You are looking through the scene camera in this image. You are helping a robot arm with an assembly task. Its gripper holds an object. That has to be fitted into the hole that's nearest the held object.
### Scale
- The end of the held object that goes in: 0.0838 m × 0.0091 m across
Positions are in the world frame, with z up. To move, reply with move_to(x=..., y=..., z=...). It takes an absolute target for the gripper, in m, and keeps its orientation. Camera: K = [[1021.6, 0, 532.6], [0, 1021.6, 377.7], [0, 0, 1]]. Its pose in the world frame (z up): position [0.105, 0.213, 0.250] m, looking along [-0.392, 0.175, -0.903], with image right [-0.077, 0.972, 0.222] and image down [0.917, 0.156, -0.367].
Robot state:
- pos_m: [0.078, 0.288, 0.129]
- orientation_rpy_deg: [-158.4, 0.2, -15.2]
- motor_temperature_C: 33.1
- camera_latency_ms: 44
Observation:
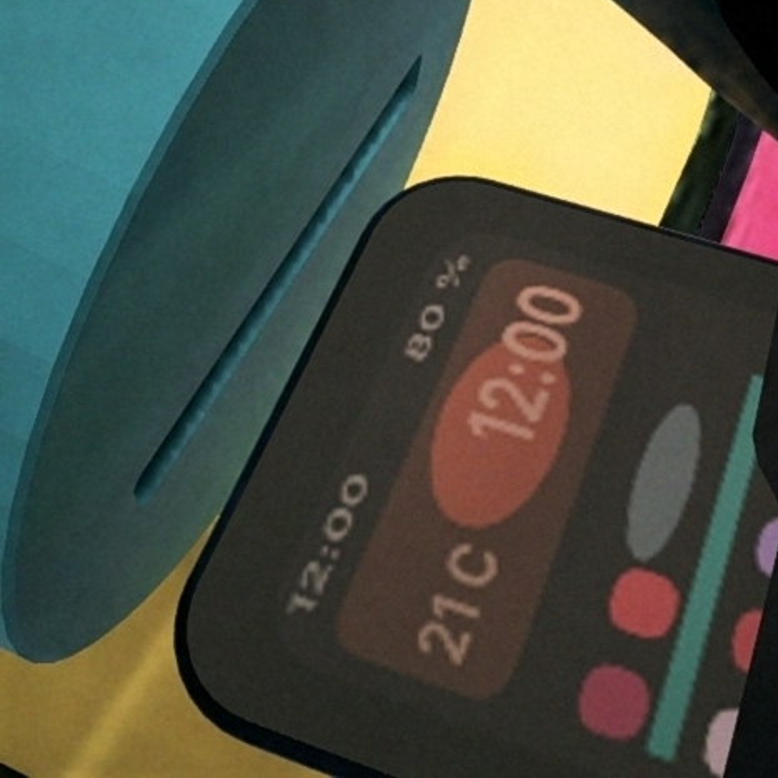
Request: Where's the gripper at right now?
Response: [0.078, 0.288, 0.129]
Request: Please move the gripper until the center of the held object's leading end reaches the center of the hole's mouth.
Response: move_to(x=0.051, y=0.285, z=0.119)
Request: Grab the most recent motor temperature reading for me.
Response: 33.1 C
